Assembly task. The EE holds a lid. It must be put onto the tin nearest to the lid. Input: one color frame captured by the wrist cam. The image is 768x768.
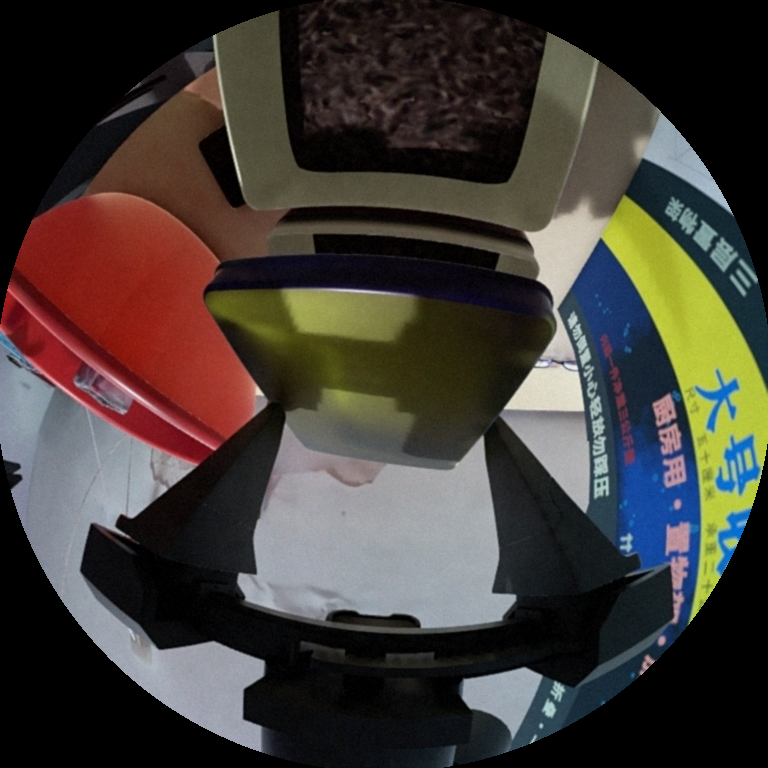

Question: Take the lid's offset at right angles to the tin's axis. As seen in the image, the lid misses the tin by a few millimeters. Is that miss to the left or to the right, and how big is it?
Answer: To the left, 4.4 mm

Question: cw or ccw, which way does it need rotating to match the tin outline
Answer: cw

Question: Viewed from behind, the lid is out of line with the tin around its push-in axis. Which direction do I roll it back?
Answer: Clockwise

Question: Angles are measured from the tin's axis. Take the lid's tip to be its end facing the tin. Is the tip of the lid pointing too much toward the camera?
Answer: No

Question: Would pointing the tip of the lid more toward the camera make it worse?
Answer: No
